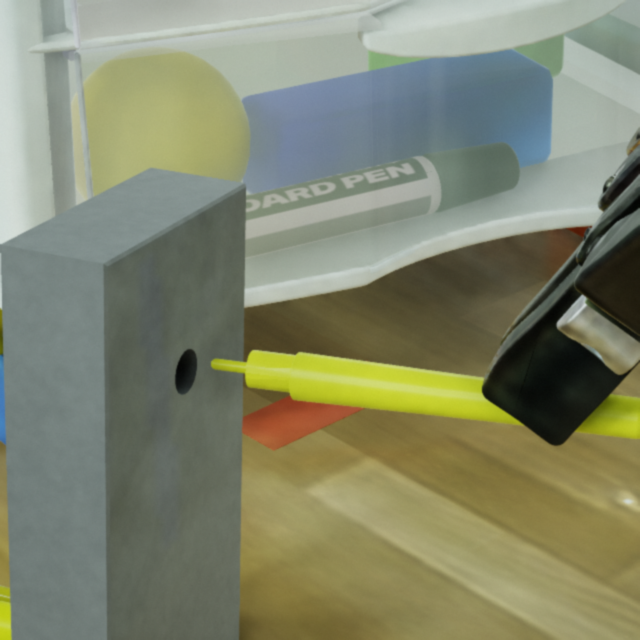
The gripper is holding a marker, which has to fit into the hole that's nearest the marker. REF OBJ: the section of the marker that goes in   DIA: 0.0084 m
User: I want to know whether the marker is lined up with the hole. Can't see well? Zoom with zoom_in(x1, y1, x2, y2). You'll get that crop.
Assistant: zoom_in(130, 210, 380, 460)
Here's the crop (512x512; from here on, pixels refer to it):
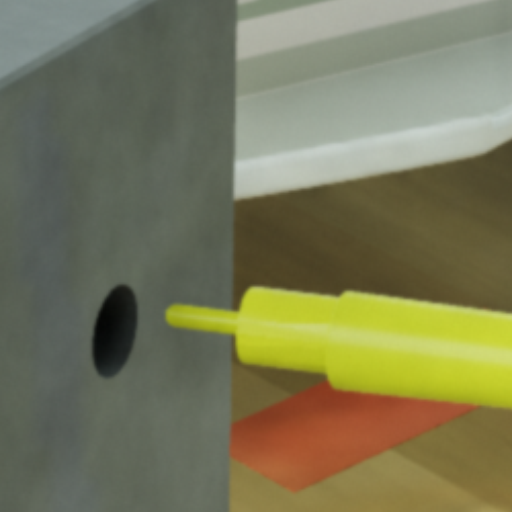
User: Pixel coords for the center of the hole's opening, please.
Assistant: (115, 331)
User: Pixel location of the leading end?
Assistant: (165, 314)
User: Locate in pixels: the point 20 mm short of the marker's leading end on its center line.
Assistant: (338, 335)
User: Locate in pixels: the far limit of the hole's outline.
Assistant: (135, 335)
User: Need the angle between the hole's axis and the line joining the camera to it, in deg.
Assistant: 64.2
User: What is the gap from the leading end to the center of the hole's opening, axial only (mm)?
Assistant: 7.0
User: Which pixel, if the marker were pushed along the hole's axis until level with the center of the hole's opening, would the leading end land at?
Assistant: (109, 303)
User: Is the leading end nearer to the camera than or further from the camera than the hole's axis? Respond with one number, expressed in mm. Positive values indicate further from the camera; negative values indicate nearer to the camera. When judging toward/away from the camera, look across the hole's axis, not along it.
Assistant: -2.9
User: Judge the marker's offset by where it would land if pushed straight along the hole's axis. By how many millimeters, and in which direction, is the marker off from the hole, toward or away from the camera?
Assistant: 2.9 mm toward the camera
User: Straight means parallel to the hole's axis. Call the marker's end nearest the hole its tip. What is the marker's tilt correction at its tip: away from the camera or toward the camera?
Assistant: The tip needs 6.4° away from the camera.
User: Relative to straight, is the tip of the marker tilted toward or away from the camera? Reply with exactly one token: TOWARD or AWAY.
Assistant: TOWARD
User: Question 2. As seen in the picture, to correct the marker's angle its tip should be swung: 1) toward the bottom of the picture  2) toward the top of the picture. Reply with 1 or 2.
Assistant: 2
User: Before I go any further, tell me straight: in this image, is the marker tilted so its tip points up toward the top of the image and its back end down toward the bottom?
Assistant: No
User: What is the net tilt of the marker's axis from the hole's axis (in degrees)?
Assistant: 7.6
